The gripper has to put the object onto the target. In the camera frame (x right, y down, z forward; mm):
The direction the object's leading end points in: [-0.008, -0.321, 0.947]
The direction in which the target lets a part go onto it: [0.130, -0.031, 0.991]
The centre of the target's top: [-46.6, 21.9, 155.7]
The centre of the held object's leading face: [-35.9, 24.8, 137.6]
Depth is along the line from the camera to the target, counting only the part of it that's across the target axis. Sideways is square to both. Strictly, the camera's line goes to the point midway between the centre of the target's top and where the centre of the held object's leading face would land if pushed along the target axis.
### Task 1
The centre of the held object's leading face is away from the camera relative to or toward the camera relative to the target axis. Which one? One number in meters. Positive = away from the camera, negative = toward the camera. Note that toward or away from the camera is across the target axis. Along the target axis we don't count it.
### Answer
-0.0108

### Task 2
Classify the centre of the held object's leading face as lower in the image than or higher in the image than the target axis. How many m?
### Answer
Lower, 0.0076 m

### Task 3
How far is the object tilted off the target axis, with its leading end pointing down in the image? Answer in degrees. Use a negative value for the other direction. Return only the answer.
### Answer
-19
